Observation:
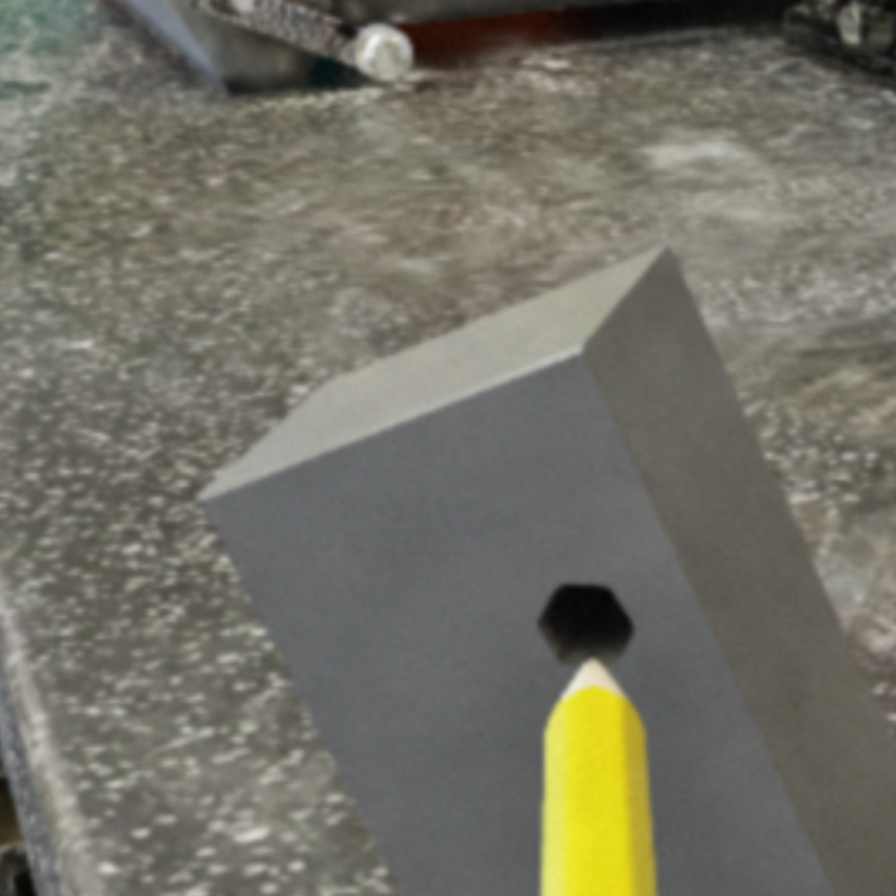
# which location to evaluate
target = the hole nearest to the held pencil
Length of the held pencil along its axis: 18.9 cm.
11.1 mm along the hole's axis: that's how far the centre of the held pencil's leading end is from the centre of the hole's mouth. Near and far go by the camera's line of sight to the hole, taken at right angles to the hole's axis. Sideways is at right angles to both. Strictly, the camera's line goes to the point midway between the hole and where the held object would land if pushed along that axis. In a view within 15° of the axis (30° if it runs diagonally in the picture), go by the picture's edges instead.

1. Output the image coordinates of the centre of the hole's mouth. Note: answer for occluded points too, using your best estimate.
[585, 626]
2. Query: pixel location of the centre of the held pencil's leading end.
[592, 657]
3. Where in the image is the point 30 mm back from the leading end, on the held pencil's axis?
[597, 827]
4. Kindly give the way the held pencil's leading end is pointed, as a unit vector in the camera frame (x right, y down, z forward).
[-0.01, -0.31, 0.95]
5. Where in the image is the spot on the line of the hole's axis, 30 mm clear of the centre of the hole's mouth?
[486, 787]
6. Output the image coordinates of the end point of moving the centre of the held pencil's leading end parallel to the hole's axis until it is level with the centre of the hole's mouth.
[624, 603]
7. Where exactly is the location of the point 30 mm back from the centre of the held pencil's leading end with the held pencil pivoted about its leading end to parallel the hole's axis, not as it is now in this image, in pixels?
[487, 834]
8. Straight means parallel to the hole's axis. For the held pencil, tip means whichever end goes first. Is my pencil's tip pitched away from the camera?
Yes.
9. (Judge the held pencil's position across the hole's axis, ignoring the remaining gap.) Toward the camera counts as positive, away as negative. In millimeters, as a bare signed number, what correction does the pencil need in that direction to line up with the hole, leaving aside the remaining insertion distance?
-3.8
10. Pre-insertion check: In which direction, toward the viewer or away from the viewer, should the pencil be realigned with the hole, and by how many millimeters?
Away from the viewer, 3.8 mm
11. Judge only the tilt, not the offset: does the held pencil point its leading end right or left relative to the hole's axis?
Left
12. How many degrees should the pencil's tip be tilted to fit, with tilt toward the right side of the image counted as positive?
12°
